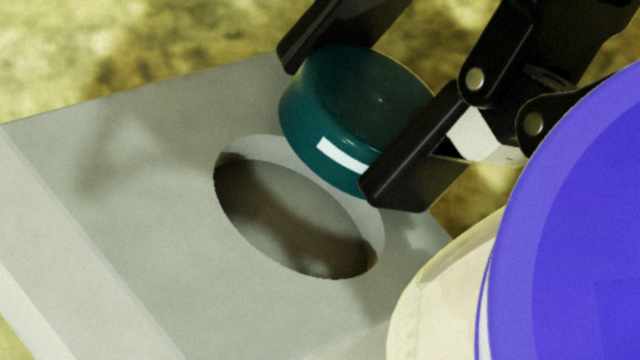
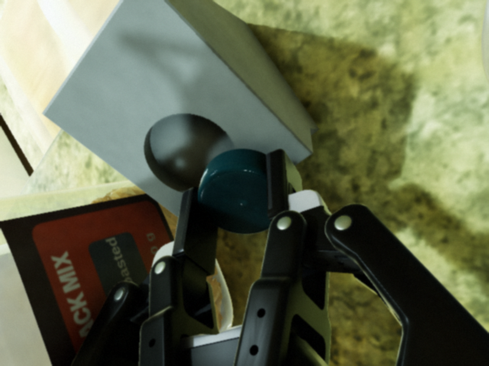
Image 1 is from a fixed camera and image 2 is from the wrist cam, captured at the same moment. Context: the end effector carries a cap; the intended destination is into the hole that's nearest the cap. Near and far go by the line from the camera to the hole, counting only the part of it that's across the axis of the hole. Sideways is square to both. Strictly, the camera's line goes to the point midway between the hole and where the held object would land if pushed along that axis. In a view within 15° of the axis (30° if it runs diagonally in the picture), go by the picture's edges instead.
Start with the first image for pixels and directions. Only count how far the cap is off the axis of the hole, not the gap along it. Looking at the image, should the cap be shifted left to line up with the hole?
Yes
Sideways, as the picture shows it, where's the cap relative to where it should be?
Too far right
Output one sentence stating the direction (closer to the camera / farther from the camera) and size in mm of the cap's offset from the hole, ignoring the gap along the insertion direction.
The cap is 28.5 mm farther from the camera.
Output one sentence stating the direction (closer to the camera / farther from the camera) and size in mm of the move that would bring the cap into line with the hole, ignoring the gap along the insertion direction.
Move it 28.5 mm closer to the camera.
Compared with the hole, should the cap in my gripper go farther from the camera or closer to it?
It should go closer to the camera.
